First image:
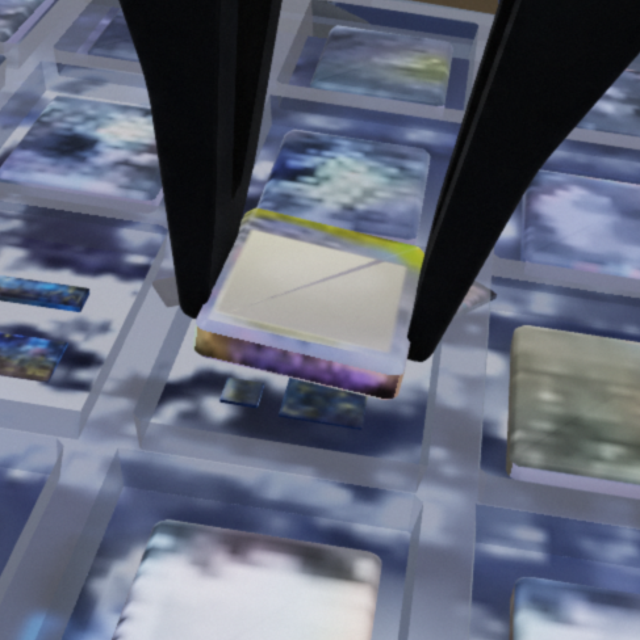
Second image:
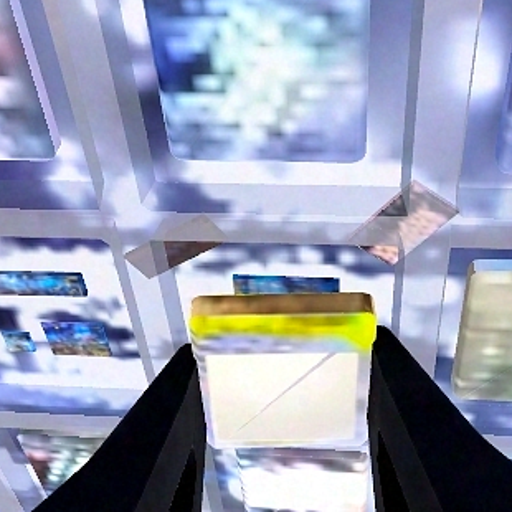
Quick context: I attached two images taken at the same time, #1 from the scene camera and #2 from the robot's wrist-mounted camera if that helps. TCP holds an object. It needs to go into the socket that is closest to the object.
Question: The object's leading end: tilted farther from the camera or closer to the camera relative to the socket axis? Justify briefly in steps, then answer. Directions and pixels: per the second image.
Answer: Leading end at [284, 360]
10 mm back along its center line: [285, 419]
If it were straight, that would be at [279, 420]
The difference has a component of 1.1 px closer to the camera
At about 3.83 px/mm, that's 1.1 / 3.83 = 0.3 mm
Its rear end leans asin(0.3 / 10) = 2° that way, so its leading end points farther from the camera
Final answer: Farther

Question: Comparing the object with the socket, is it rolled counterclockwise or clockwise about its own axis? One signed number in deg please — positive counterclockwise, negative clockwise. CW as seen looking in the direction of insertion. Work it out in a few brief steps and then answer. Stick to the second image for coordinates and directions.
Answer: Across its leading end, its midline runs from [201, 361] to [369, 358]
Matched to the socket, that would run from [201, 363] to [369, 357]
So it's rolled about 1° clockwise
Final answer: -1

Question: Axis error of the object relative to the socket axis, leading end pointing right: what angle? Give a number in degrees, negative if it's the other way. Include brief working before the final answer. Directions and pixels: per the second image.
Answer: Leading end at [284, 360]
10 mm back along its center line: [285, 419]
If it were straight, that would be at [279, 420]
The difference has a component of 5.6 px right
At about 6.93 px/mm, that's 5.6 / 6.93 = 0.8 mm
Its rear end leans asin(0.8 / 10) = 5° that way, so its leading end points left
Final answer: -5
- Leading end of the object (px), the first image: [313, 314]
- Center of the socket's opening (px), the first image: [307, 336]
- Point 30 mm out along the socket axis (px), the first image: [326, 128]
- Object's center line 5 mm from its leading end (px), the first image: [320, 283]
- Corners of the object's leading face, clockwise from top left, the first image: [243, 235], [420, 278], [395, 406], [188, 357]
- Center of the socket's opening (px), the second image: [283, 345]
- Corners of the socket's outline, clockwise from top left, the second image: [148, 239], [406, 246], [391, 430], [189, 420]
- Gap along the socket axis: 3.2 mm
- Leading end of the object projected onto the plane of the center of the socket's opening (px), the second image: [286, 343]
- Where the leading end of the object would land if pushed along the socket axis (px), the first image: [311, 334]

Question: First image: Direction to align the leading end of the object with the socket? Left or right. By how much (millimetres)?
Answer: Left, 0.6 mm

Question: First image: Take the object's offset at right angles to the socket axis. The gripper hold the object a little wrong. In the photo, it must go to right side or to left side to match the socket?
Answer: Left side
